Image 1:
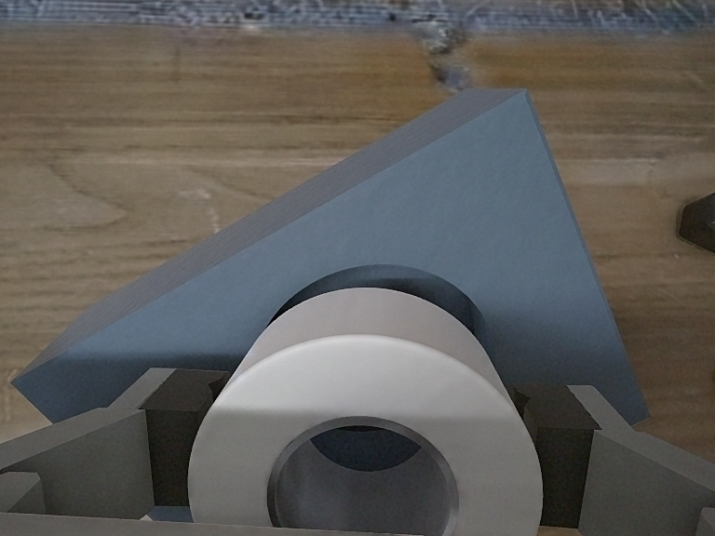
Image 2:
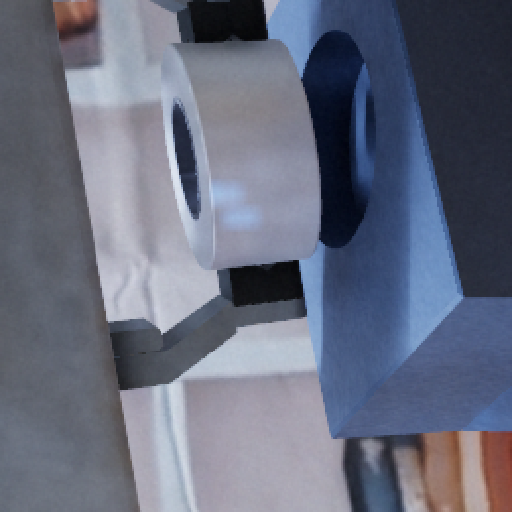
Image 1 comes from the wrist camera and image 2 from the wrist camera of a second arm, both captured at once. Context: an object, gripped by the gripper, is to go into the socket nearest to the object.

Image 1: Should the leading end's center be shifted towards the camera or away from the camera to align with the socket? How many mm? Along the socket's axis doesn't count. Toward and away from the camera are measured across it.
0.4 mm towards

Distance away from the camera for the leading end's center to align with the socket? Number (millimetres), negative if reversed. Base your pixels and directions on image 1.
-0.4

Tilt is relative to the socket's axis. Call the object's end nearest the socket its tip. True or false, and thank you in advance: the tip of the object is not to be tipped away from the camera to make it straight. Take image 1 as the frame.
True

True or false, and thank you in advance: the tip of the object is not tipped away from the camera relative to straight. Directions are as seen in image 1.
False

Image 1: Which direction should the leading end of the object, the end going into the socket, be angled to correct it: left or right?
left

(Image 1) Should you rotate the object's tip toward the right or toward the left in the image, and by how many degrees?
Toward the left, 6.5°
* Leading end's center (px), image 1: [367, 414]
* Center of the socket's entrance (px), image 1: [376, 378]
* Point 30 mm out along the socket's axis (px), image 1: [399, 484]
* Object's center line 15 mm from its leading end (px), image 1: [364, 461]
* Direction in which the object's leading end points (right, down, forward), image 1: [0.05, -0.23, 0.97]
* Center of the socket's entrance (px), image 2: [333, 140]
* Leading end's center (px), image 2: [291, 150]
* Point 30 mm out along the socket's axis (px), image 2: [210, 132]
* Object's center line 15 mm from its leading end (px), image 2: [228, 155]
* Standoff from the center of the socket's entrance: 10.8 mm
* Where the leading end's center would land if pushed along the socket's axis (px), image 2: [334, 153]
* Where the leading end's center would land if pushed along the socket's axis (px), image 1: [361, 382]

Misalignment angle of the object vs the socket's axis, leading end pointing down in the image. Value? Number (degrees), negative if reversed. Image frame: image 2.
-8.2
